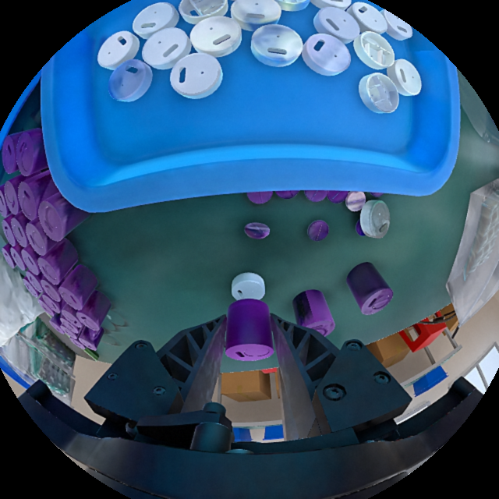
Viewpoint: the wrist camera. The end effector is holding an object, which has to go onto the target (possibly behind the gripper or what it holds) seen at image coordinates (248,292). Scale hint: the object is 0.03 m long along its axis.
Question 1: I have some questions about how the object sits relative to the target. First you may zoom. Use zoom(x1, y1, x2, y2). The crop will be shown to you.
zoom(180, 270, 300, 390)
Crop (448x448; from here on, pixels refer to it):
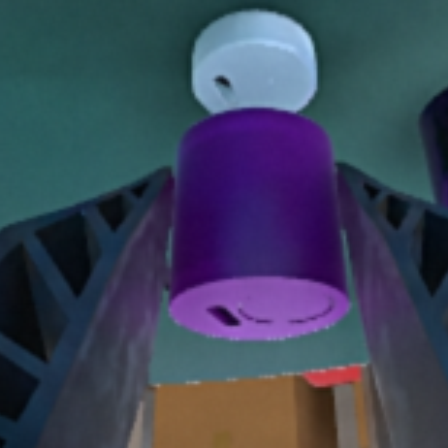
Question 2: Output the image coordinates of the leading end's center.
[254, 153]
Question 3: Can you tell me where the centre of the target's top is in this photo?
[254, 85]
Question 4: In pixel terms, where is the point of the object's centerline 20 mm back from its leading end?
[257, 255]
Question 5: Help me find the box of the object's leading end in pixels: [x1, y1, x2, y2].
[176, 106, 332, 192]
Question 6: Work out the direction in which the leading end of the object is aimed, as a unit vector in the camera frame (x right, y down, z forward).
[-0.03, -0.61, 0.79]
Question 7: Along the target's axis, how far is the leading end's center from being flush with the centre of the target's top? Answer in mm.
11.8 mm
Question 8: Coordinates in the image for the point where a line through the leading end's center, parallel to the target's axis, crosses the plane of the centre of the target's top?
[253, 104]
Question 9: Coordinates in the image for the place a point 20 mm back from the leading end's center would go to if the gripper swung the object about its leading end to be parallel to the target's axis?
[257, 251]
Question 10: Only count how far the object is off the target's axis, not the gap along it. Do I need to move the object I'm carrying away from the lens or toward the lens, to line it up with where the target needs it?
I need to move it toward the lens.
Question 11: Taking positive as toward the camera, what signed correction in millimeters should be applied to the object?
+5.1 mm
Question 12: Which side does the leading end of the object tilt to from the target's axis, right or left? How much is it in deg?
0°
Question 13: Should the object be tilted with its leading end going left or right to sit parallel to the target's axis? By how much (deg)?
0°
